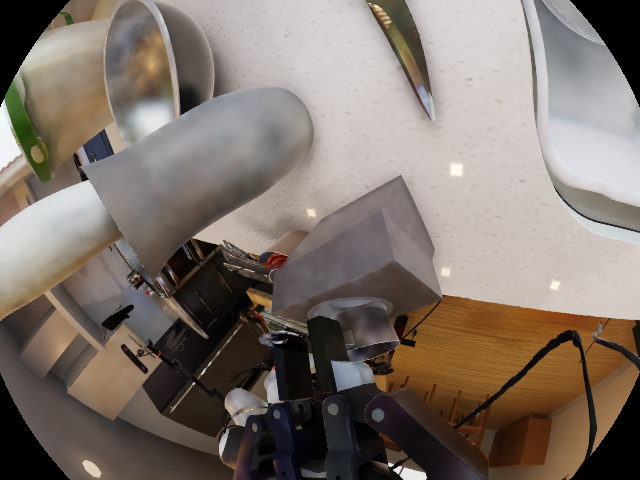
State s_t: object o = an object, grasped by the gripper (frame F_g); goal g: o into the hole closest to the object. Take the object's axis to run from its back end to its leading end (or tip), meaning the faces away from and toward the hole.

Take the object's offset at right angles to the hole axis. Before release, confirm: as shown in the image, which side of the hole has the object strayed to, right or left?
Right
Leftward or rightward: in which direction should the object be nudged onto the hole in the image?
Leftward
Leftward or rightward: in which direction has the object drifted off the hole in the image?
Rightward
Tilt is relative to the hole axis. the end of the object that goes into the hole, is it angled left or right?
left
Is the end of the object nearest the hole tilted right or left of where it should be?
left
